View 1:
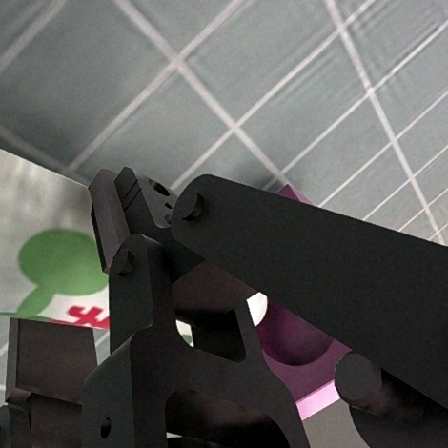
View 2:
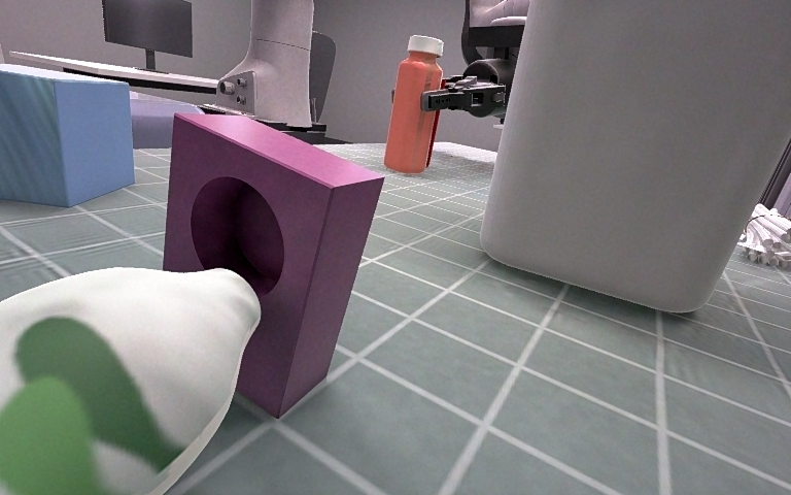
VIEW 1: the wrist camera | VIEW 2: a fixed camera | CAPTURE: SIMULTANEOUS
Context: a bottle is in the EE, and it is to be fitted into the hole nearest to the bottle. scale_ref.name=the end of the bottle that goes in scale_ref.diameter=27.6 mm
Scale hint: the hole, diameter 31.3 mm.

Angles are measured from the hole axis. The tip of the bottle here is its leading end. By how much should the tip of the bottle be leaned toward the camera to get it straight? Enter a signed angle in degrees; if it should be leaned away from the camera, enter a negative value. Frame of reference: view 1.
-8°

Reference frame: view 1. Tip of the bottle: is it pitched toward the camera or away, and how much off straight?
Toward, 8°

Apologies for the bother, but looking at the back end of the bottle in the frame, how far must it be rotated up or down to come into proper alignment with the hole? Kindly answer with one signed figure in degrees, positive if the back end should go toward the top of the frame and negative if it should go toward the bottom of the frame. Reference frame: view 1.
+3°

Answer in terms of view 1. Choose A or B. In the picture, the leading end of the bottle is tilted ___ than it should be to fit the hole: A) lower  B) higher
B

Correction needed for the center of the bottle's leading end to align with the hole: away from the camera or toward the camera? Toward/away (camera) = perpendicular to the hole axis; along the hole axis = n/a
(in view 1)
toward

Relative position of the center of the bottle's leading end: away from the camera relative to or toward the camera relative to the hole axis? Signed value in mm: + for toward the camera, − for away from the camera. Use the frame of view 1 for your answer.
-13
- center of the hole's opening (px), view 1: (292, 317)
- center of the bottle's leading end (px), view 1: (248, 304)
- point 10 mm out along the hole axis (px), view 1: (279, 312)
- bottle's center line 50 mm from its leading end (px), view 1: (142, 273)
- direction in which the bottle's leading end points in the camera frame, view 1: [0.74, 0.33, 0.58]
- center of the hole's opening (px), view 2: (234, 240)
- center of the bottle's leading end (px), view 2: (232, 300)
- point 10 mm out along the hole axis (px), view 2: (200, 250)
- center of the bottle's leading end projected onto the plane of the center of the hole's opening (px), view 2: (256, 289)
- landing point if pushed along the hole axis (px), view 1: (259, 308)
